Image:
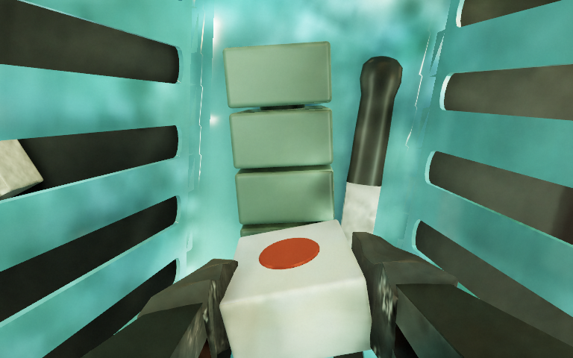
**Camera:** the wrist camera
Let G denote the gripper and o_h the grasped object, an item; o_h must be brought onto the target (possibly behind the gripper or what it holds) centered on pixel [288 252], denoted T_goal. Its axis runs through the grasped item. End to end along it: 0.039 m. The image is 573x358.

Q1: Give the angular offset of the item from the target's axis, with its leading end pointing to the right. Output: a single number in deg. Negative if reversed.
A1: -3
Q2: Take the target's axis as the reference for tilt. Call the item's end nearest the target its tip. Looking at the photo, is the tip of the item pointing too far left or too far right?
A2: It's pointing too far left.
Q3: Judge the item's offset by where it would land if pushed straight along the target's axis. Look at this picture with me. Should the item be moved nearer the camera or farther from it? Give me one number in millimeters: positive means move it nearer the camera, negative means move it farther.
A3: -3.1 mm
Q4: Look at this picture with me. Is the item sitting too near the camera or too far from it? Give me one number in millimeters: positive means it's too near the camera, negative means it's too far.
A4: +3.1 mm
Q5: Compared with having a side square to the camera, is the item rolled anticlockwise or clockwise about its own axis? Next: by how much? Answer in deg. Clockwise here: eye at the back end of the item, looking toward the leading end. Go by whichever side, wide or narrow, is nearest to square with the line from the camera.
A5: Anticlockwise, 7 degrees
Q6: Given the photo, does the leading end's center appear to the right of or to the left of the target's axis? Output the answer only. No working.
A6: Right
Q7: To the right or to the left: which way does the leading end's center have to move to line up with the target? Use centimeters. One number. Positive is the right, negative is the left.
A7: -0.18
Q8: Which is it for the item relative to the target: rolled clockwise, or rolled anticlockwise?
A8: Anticlockwise
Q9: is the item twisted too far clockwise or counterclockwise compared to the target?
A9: counterclockwise
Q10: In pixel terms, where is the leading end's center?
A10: (293, 253)
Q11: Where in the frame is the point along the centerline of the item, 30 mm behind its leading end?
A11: (297, 305)
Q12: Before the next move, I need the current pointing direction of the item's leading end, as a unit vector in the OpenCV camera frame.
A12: [-0.02, -0.24, 0.97]
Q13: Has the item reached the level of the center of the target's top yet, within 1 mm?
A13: No
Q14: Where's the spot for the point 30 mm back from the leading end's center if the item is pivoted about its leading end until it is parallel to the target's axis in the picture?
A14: (291, 305)
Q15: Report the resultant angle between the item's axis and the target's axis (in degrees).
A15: 3 degrees
